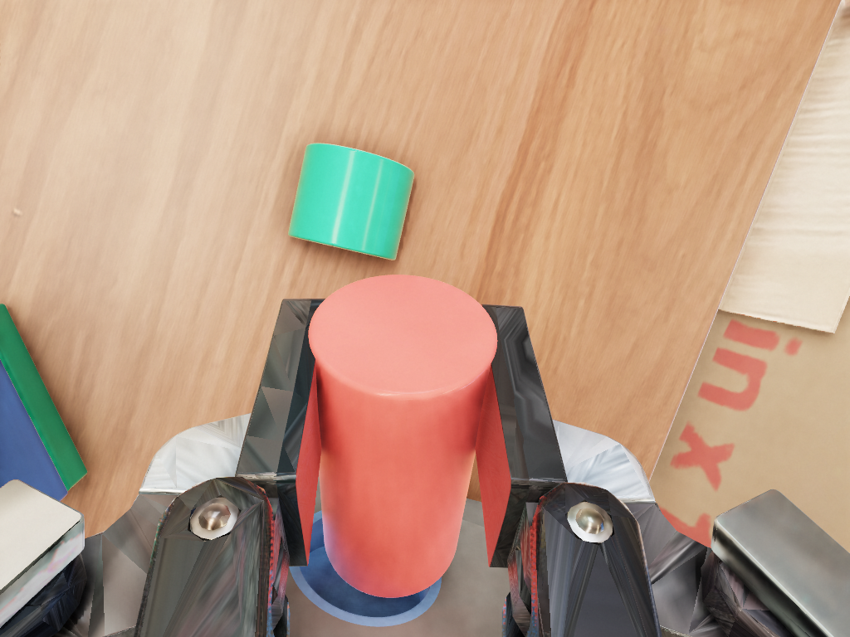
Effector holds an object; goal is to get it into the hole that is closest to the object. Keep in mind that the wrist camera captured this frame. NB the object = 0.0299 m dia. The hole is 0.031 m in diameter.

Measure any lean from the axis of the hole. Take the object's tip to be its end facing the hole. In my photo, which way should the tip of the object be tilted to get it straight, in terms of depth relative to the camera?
Toward the camera
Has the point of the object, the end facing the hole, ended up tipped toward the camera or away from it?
Away from it
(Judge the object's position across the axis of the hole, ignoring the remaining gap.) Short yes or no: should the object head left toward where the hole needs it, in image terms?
Yes
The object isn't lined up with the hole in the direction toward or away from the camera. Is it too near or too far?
Too far
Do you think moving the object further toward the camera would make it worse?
No
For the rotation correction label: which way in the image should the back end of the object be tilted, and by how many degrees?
Right, 8°
